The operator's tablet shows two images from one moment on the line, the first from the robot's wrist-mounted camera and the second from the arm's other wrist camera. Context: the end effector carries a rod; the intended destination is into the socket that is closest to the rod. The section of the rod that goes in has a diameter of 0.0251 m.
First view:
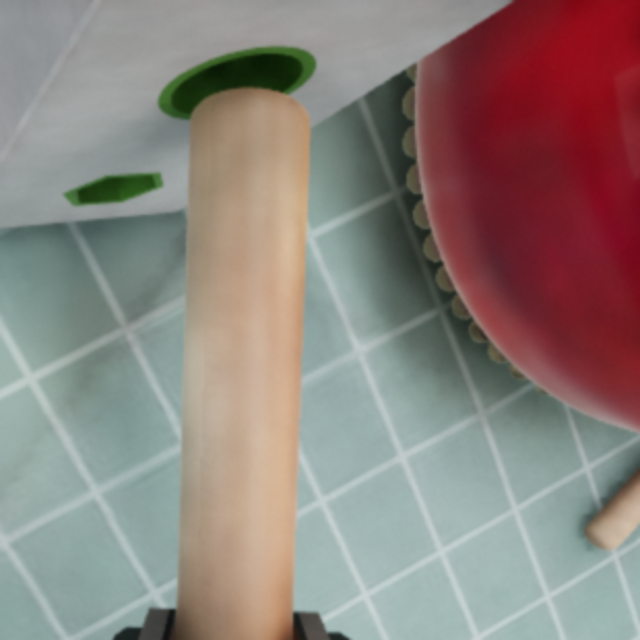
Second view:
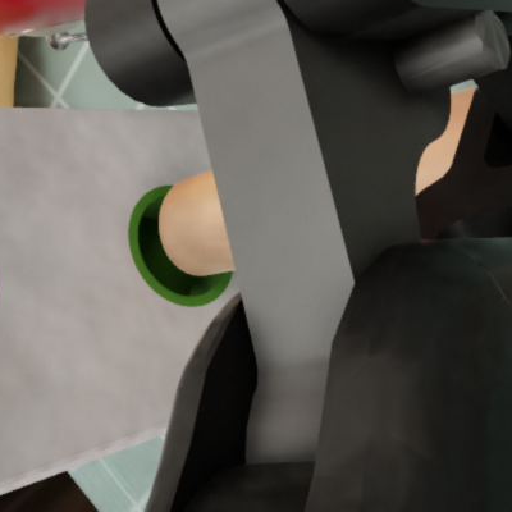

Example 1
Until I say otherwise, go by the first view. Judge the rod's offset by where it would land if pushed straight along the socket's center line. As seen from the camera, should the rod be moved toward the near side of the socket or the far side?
near
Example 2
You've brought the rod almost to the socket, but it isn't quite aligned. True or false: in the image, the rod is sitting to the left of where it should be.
False
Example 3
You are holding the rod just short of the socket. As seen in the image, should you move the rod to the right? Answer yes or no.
No
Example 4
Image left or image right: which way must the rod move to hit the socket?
Image left
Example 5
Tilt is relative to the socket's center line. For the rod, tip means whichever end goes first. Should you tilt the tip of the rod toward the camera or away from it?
toward
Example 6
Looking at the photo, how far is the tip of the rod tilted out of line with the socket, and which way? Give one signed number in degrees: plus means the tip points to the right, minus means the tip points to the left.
13°
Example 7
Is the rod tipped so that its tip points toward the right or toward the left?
Its tip points toward the right.
